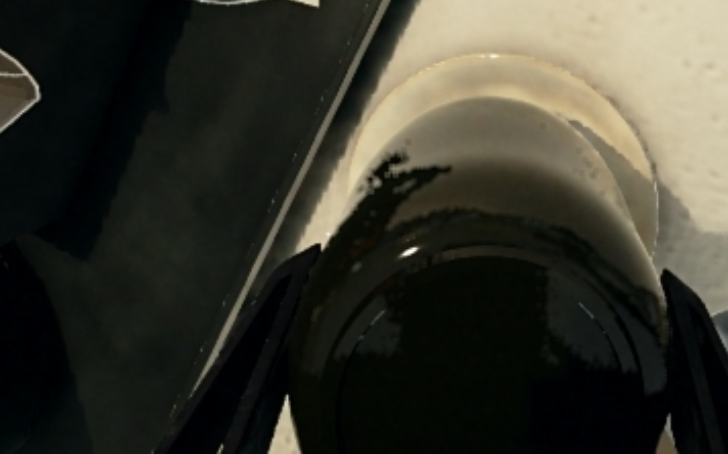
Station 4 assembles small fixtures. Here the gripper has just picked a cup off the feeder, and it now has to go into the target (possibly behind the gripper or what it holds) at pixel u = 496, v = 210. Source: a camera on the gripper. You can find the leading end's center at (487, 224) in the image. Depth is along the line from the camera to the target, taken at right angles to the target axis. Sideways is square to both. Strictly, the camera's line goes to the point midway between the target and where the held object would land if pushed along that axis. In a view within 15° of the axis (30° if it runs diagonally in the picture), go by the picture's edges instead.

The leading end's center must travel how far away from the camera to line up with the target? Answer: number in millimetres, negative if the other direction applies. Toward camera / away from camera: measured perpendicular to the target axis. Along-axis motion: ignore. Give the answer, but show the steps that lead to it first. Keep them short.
Leading end at (487, 224), target at (496, 210)
Gap along the axis ≈ 14.3 mm
Pushed straight in, it lands at (495, 207)
Its miss has a component of 2.5 px toward the camera
Scale that way ≈ 2.57 px/mm
Offset = 2.5 / 2.57 = 1.0 mm
=> 1.0
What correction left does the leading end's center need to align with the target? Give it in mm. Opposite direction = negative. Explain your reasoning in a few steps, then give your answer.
Leading end at (487, 224), target at (496, 210)
Gap along the axis ≈ 14.3 mm
Pushed straight in, it lands at (495, 207)
Its miss has a component of 2.6 px left
Scale that way ≈ 2.75 px/mm
Offset = 2.6 / 2.75 = 0.9 mm
=> -0.9
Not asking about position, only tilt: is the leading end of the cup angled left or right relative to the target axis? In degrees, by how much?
left, 8°
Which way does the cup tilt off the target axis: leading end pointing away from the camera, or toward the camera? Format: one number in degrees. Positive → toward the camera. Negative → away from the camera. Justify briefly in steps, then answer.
Leading end at (487, 224)
50 mm back along its center line: (485, 295)
If it were straight, that would be at (447, 312)
The difference has a component of 29.1 px toward the camera
At about 3.62 px/mm, that's 29.1 / 3.62 = 8.0 mm
Its tail end leans asin(8.0 / 50) = 9° that way, so its leading end points away from the camera
=> -9
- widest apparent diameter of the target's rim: 298 px
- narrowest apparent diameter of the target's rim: 274 px
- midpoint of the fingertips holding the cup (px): (489, 274)
